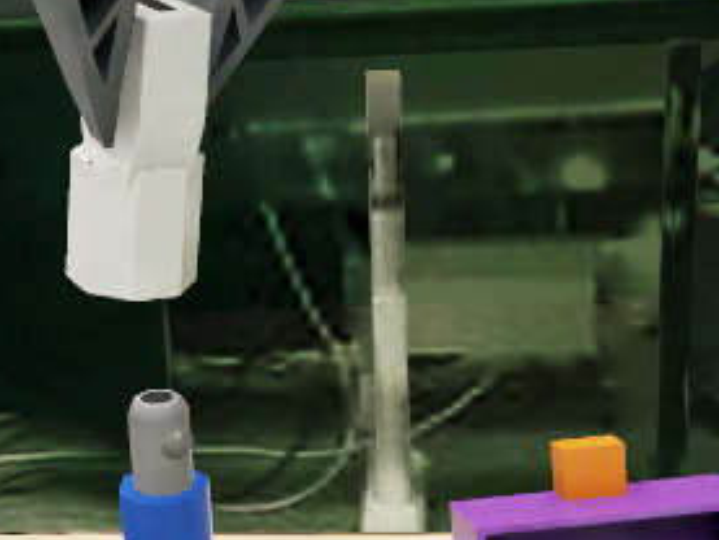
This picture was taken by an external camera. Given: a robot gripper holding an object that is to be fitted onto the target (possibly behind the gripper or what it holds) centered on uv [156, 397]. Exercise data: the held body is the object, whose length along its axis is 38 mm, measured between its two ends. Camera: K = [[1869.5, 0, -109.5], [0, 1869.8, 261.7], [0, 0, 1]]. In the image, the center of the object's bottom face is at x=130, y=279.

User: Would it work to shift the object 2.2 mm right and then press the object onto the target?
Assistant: No. Tilt the object's back end 7° left, pivoting on its bottom. Then make that move, and push it straight on.
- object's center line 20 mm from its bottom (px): x=138, y=136
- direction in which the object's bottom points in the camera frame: [-0.01, 0.94, 0.34]
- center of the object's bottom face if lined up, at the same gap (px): x=147, y=278
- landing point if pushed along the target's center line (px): x=140, y=397
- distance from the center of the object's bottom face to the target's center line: 2.2 mm
